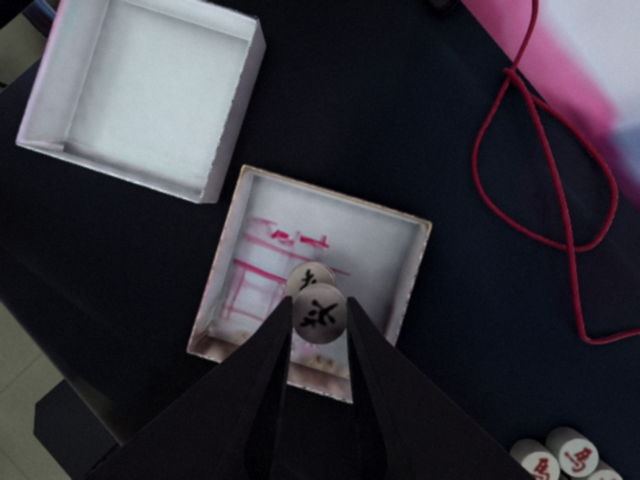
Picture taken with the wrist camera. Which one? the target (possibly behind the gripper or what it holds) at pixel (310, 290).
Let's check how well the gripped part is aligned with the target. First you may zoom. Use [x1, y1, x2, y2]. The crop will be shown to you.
[230, 230, 380, 380]
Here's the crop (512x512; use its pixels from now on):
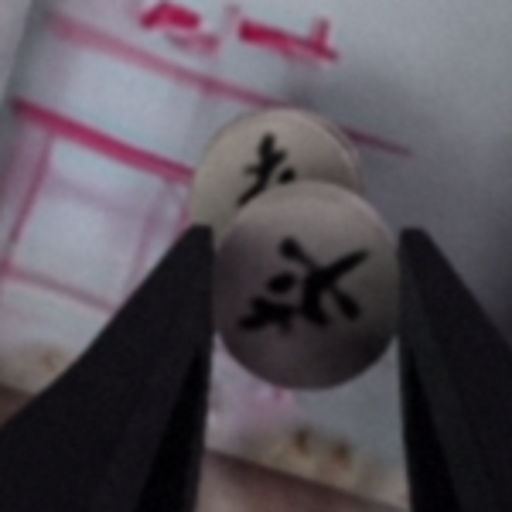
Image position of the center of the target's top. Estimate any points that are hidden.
(273, 205)
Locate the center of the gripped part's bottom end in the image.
(307, 270)
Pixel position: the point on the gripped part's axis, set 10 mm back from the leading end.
(306, 294)
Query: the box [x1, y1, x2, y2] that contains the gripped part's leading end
[216, 179, 398, 360]
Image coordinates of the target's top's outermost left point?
(186, 205)
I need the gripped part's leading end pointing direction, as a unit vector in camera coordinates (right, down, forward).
[0.01, -0.02, 1.00]
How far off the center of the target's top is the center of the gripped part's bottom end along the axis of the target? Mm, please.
Hard to tell when looking along the axis: about 0 to 12 mm. A side view would help.
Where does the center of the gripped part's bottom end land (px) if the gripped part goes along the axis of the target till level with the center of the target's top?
(307, 258)
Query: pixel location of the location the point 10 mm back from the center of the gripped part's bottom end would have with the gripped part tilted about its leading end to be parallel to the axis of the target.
(306, 292)
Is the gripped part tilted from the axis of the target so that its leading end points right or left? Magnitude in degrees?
0°
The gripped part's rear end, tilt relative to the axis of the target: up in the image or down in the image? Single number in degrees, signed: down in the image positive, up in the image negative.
1
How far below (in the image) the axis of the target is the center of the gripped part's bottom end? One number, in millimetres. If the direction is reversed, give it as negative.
8.1
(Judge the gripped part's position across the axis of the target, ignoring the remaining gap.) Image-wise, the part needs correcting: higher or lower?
Higher
